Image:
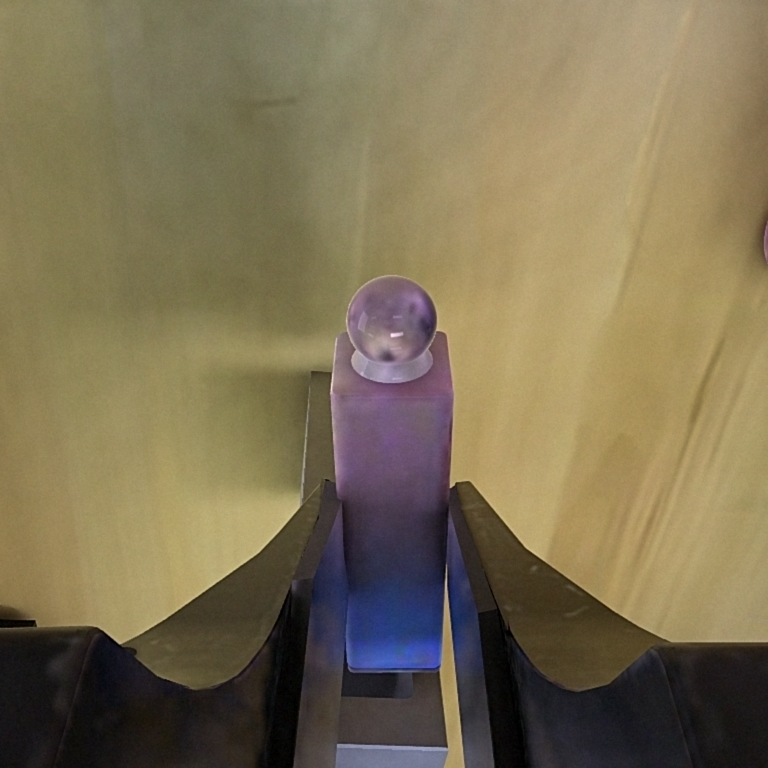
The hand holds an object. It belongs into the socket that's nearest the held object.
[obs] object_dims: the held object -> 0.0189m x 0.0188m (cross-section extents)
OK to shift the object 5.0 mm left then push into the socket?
Not yet. Tilt the object's rear end 7° right, pivoting on its leading end. Twist it 2° counterclockwise, as seen from its rear end. Then make that move, and push it straight in.
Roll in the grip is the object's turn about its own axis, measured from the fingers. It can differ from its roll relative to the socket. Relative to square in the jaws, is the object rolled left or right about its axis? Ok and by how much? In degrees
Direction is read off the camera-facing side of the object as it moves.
0°
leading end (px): (394, 634)
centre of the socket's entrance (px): (366, 657)
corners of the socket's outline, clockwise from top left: (321, 618), (408, 622), (414, 699), (319, 695)
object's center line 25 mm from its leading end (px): (393, 550)
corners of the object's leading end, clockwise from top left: (351, 599), (436, 598), (441, 673), (348, 673)
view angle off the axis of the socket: 37°
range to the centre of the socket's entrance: 18.4 cm
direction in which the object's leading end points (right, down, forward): [0.01, 0.82, 0.58]
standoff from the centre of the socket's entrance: 9.5 mm
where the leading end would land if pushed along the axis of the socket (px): (388, 662)
